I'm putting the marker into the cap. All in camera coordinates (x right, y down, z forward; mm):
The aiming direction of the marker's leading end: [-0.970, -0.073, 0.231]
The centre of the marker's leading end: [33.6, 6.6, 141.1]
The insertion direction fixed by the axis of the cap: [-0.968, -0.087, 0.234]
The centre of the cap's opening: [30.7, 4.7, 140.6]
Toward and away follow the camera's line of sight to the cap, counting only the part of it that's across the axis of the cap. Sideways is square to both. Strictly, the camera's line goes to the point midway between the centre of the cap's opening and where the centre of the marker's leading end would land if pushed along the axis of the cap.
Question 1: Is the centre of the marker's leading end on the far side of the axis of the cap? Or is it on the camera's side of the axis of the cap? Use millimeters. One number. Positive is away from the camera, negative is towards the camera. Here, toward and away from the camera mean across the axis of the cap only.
1
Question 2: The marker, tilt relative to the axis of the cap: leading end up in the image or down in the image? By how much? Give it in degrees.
Down, 1°
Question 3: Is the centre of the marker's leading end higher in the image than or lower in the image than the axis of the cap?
Lower
